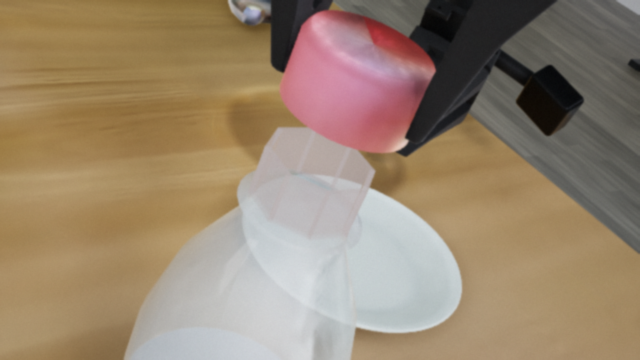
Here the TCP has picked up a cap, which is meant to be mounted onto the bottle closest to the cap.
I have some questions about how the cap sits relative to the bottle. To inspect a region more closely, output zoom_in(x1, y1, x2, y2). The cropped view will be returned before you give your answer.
zoom_in(230, 50, 480, 300)
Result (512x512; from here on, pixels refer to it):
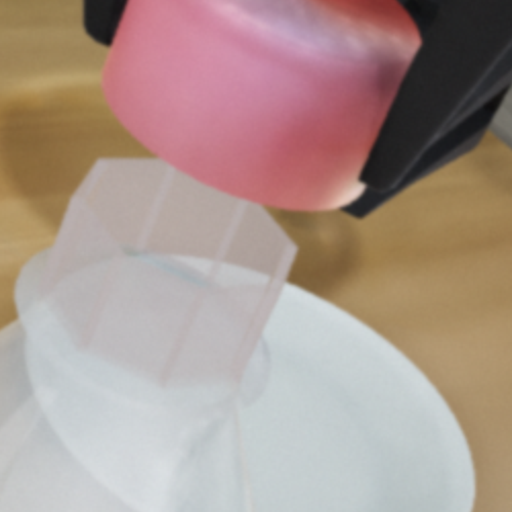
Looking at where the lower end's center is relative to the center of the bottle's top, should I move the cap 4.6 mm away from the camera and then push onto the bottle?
No. That move goes the wrong way. Move the cap 4.6 mm towards the camera. Then guide it straight on.
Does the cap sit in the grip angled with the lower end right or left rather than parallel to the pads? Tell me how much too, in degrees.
1° left
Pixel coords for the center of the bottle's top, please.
(186, 222)
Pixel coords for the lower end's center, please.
(236, 122)
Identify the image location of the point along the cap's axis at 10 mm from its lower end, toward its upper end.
(270, 45)
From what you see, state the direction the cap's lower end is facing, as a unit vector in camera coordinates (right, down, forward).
[-0.35, 0.78, 0.52]
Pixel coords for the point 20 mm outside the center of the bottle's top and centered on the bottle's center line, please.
(250, 71)
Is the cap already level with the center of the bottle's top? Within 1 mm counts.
no
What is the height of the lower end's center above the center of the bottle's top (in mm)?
11.7
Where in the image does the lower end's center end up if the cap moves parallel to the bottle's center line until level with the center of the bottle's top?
(200, 206)
